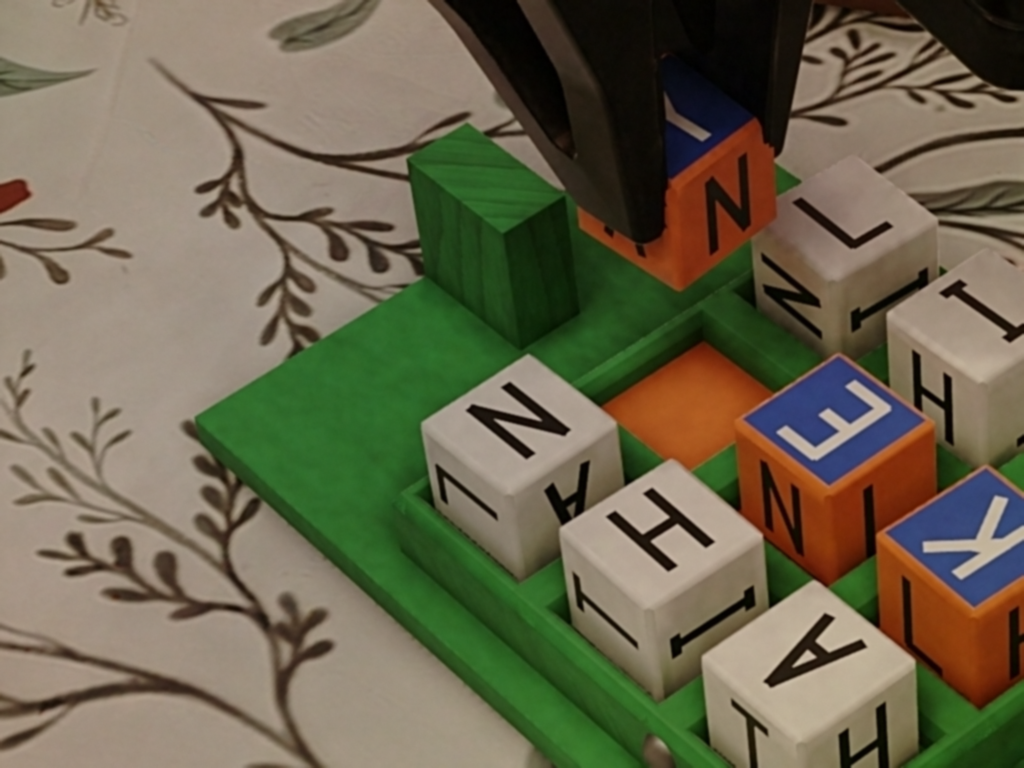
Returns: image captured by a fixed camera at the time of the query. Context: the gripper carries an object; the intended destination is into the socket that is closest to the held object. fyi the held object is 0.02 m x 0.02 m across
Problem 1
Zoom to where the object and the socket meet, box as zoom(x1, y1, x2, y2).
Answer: zoom(404, 0, 1024, 620)
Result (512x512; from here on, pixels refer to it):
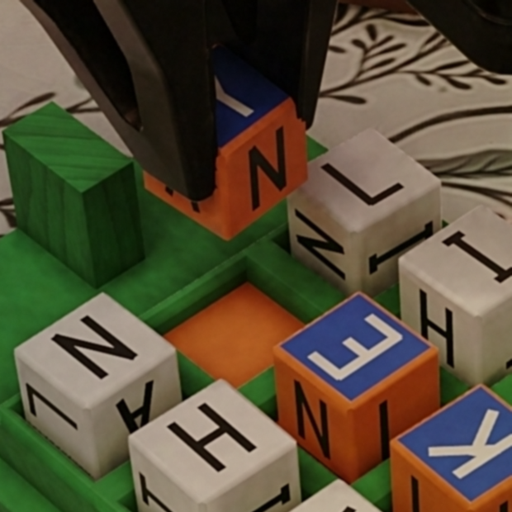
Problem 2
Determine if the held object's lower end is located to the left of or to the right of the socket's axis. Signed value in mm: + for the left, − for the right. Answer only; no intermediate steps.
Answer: -0.2
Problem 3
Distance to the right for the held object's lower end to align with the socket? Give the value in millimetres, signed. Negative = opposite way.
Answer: -0.2
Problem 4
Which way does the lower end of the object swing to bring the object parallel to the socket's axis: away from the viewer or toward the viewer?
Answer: Toward
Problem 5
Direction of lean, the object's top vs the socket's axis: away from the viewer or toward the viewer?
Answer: Toward
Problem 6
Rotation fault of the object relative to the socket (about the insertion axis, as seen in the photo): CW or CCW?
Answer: CCW
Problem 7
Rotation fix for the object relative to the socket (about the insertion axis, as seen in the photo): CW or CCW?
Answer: CW
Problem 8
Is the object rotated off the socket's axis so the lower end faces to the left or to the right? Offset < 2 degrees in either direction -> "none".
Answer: none
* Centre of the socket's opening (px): (238, 321)
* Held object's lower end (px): (226, 185)
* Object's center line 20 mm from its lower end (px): (219, 95)
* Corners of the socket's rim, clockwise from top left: (144, 321), (246, 255), (334, 322), (231, 390)
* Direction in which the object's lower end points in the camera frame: [0.09, 0.69, 0.72]
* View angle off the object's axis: 46.3 degrees
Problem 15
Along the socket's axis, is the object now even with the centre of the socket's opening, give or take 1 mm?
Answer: No
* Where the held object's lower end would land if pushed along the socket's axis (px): (240, 322)
